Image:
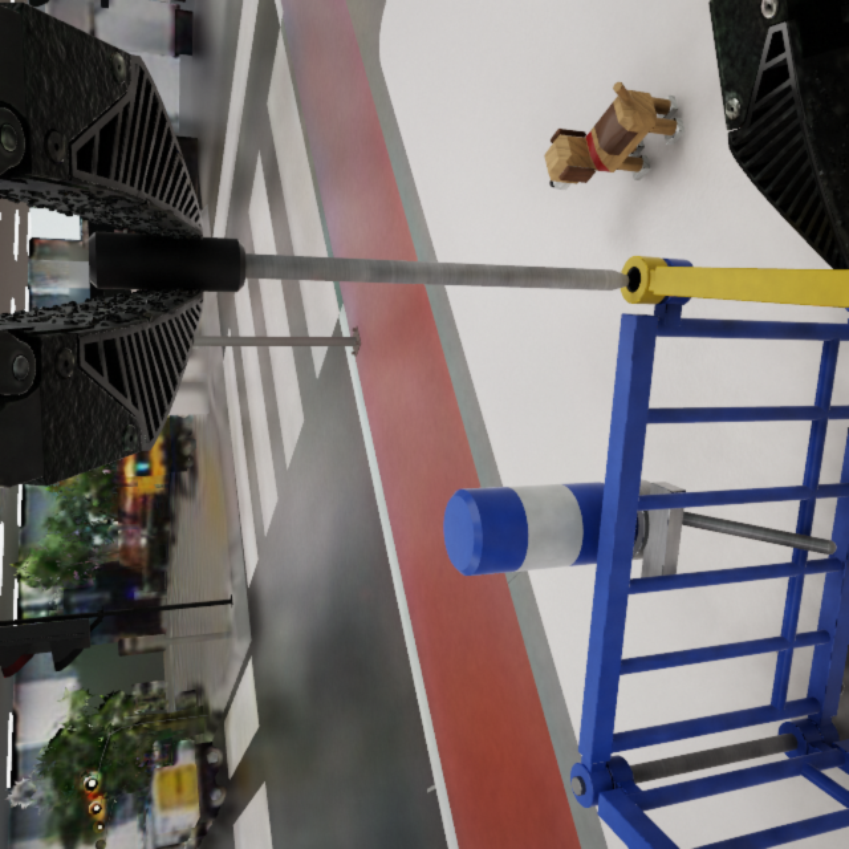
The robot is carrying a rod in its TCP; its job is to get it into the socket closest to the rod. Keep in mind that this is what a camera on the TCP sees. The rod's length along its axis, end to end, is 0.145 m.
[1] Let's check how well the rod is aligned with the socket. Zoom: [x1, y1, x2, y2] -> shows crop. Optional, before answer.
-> [530, 210, 690, 370]
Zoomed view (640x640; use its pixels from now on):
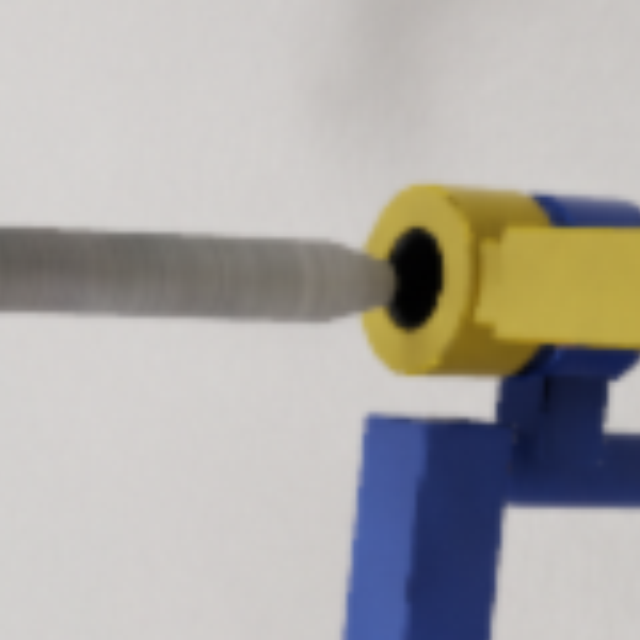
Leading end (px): (382,284)
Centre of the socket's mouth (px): (412,279)
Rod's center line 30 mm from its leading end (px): (12,269)
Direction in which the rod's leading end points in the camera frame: [0.94, -0.03, 0.34]
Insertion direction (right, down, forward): [0.93, -0.02, 0.37]
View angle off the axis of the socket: 55°
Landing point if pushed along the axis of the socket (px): (424,286)
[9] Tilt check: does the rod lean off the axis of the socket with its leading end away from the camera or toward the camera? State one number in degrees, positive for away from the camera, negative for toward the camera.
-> -1
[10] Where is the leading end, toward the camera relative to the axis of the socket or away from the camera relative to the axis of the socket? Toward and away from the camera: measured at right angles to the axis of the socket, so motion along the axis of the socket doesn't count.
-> Toward
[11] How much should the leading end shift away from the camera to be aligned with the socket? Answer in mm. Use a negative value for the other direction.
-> 2
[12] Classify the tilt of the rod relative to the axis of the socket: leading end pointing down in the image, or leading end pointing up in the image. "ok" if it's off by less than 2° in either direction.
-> ok
